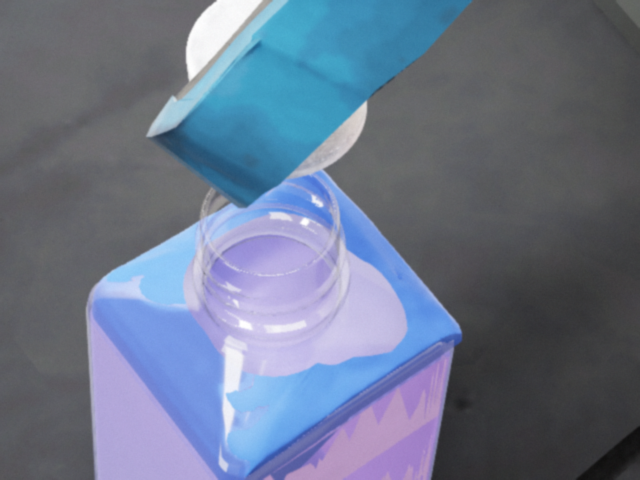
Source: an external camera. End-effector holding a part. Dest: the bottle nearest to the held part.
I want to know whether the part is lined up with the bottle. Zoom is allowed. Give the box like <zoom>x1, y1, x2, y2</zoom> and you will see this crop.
<zoom>90, 0, 480, 390</zoom>
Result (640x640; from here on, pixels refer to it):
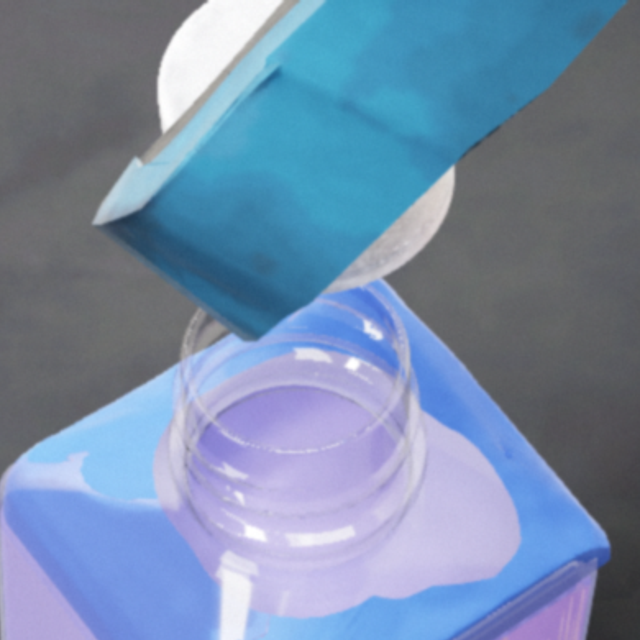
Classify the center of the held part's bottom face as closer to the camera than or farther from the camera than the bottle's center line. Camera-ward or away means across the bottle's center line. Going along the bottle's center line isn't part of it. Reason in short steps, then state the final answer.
Lower end at (311, 180), bottle at (295, 354)
Gap along the axis ≈ 19.3 mm
Pushed straight on, it lands at (307, 259)
Its miss has a component of 95.1 px farther from the camera
Scale that way ≈ 5.64 px/mm
Offset = 95.1 / 5.64 = 16.9 mm
So: Farther
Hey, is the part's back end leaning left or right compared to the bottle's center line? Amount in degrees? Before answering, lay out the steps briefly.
Lower end at (311, 180)
10 mm back along its center line: (305, 137)
If it were straight, that would be at (314, 137)
The difference has a component of 8.7 px left
At about 7.14 px/mm, that's 8.7 / 7.14 = 1.2 mm
Its back end leans asin(1.2 / 10) = 7° that way, so its lower end points right
So: 7° left
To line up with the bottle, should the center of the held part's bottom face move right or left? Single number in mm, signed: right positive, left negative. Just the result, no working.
-0.9
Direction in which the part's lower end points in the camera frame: [0.07, 0.57, 0.82]
